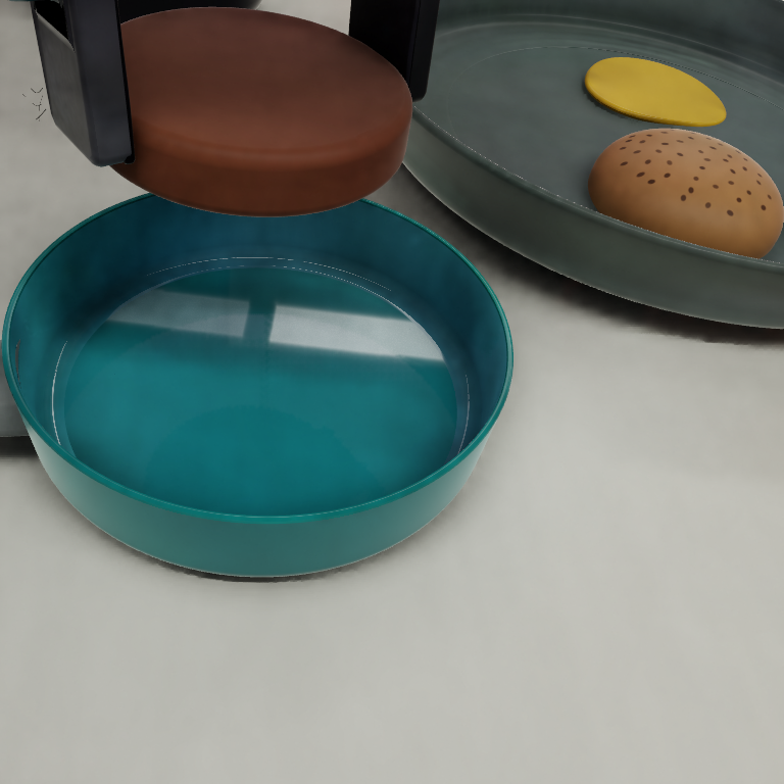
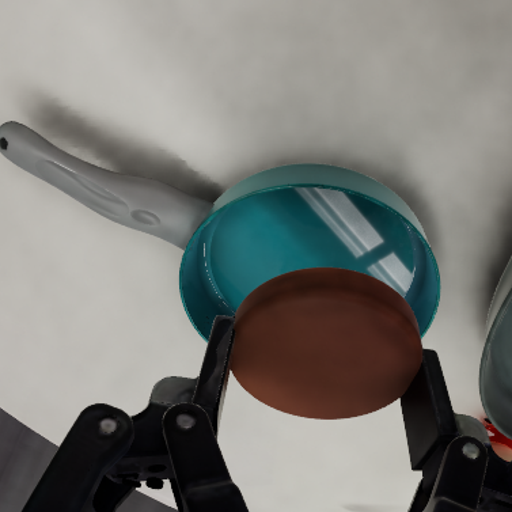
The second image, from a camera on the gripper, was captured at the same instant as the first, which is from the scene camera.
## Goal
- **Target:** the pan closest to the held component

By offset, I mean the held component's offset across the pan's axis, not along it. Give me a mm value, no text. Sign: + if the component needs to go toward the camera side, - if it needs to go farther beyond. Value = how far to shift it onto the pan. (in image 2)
-16.4
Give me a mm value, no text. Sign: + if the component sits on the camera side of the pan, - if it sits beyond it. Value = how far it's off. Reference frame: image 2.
16.4
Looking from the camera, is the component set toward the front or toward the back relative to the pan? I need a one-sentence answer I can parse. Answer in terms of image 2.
It is set toward the front.
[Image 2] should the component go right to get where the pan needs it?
no
